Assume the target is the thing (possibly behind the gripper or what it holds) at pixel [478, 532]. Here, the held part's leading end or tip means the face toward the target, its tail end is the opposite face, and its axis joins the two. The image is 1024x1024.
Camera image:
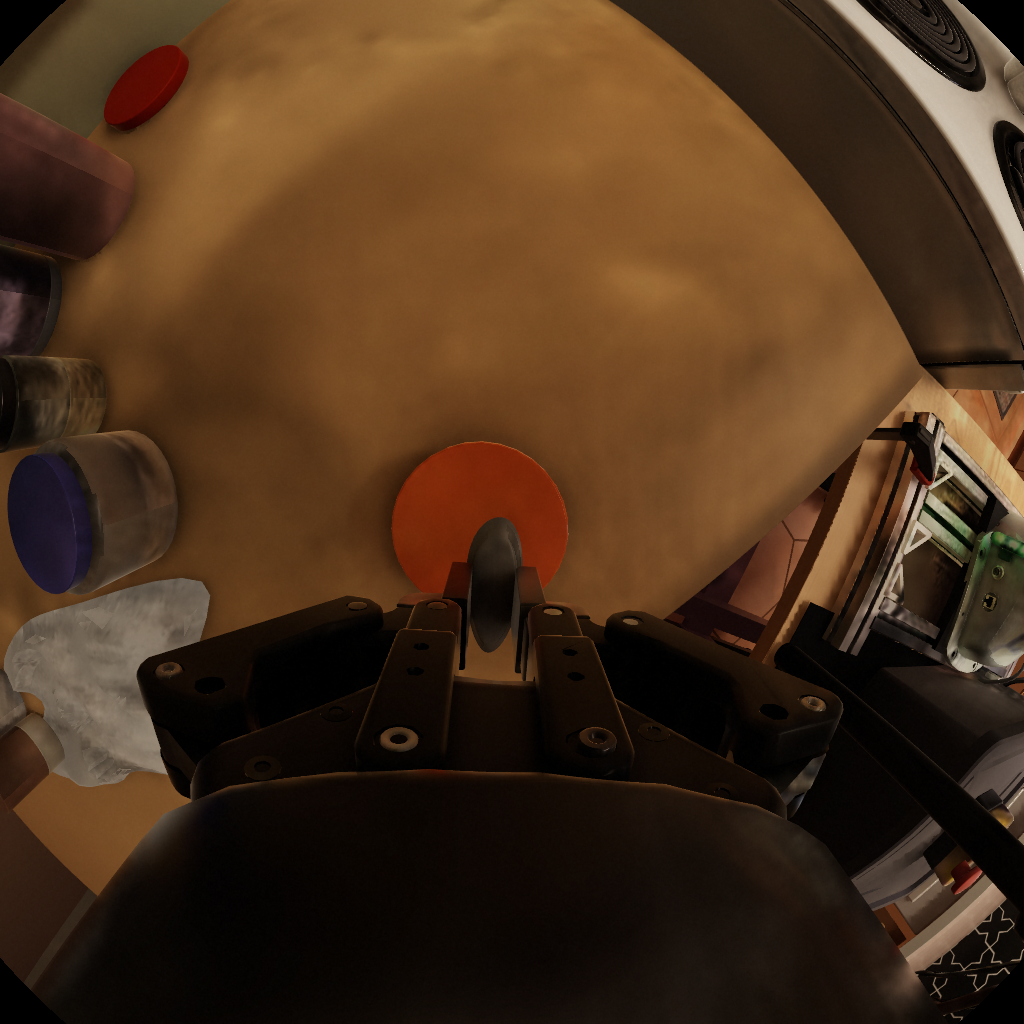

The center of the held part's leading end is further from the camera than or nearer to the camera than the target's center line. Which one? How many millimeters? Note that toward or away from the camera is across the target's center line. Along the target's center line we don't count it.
further, 6.6 mm
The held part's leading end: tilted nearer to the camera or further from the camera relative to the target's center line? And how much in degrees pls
nearer, 1°
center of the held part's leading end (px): (493, 588)
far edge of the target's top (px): (468, 614)
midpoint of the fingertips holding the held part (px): (492, 596)
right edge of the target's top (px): (567, 544)
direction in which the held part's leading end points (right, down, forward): [-0.02, -0.22, 0.97]
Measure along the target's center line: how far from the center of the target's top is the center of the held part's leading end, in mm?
Unclear when looking along the axis: about 40 to 61 mm. A side view would help.
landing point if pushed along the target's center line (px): (496, 549)
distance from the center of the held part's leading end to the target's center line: 10.7 mm
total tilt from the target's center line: 1°
